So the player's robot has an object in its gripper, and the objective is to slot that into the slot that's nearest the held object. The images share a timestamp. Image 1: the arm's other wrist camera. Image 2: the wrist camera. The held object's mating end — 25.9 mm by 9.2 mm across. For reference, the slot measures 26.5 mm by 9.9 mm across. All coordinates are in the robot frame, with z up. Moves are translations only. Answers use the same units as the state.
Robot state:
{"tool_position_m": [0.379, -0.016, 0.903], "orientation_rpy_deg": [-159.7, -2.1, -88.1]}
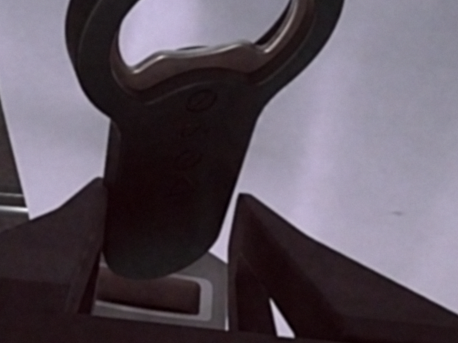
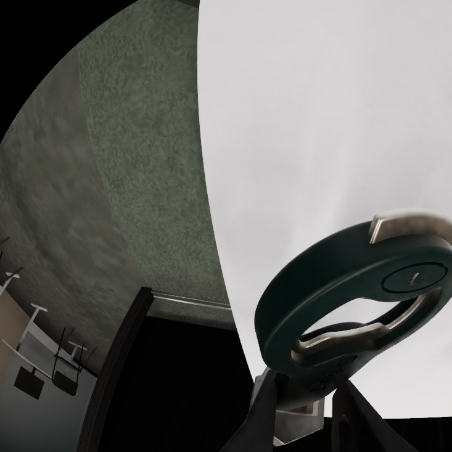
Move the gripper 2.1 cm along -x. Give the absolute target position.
[0.358, -0.016, 0.903]
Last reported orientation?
[-159.7, -2.1, -88.1]
